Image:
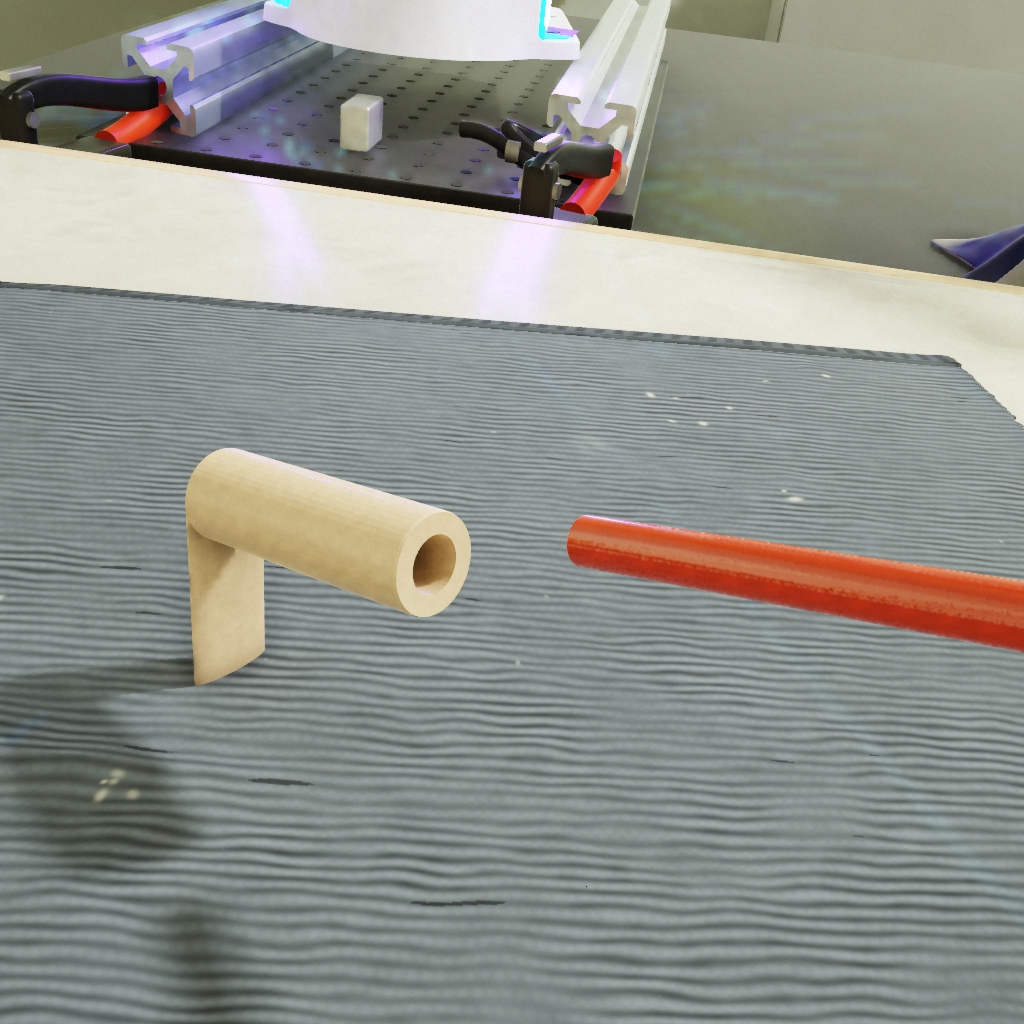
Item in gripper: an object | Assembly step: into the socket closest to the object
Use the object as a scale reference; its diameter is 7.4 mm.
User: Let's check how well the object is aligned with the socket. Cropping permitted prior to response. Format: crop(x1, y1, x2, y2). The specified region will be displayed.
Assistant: crop(250, 350, 680, 780)
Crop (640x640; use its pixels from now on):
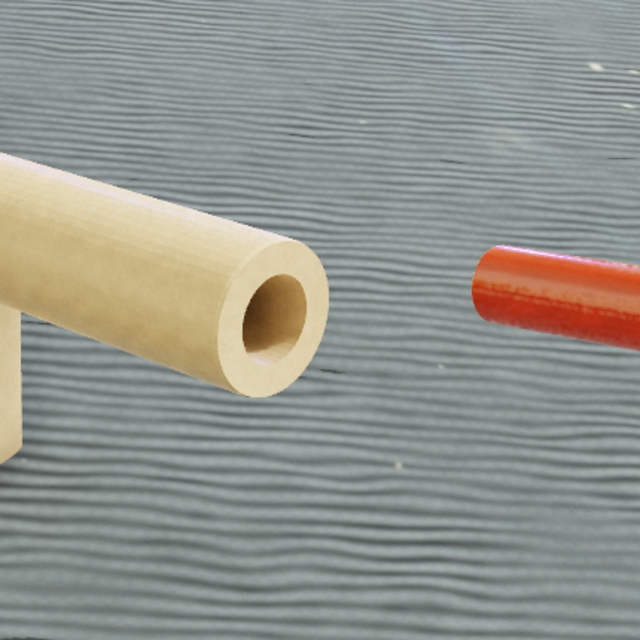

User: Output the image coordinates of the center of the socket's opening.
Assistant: [275, 319]

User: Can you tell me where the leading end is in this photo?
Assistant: [497, 284]

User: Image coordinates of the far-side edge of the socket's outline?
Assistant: [303, 327]

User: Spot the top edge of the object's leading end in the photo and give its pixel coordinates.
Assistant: [506, 246]

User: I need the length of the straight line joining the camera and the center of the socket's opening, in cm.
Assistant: 17.4 cm

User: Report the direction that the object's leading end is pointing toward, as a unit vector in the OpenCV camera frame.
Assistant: [-0.71, -0.11, 0.70]

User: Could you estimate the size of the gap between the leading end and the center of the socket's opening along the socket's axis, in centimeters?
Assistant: 2.18 cm

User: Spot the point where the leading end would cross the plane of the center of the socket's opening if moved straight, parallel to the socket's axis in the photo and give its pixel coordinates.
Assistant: [324, 234]

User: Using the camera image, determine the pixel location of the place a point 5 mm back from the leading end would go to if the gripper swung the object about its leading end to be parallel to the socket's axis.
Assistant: [540, 296]

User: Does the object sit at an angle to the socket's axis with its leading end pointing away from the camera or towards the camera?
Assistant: Away

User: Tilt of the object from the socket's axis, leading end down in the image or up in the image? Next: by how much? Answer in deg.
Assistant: Down, 5°

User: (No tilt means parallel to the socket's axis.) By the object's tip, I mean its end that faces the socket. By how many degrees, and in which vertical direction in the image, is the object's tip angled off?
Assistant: 5° down

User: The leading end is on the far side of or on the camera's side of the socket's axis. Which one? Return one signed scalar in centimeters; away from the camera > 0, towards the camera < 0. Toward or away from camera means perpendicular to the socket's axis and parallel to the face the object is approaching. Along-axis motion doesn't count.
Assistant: 0.34

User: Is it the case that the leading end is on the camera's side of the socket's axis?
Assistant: No

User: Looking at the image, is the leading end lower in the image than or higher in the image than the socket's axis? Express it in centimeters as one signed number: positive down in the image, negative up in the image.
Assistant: -0.97

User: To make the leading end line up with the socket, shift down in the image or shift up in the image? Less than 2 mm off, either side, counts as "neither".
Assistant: Down
